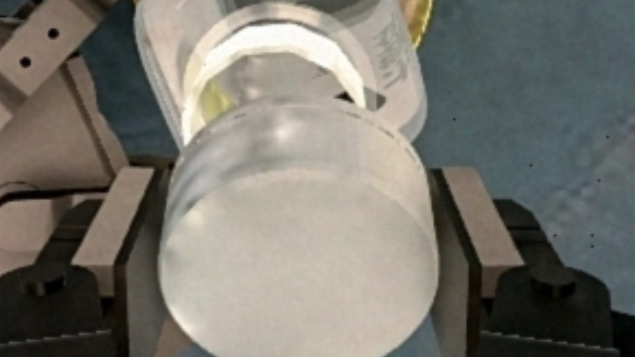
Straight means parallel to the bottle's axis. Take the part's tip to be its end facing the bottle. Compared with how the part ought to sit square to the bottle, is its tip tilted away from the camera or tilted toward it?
Toward it

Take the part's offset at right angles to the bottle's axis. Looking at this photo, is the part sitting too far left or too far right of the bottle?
It's sitting too far right.

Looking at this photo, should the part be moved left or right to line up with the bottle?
It should be moved left.

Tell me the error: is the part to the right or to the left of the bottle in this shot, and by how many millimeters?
To the right, 4.7 millimeters
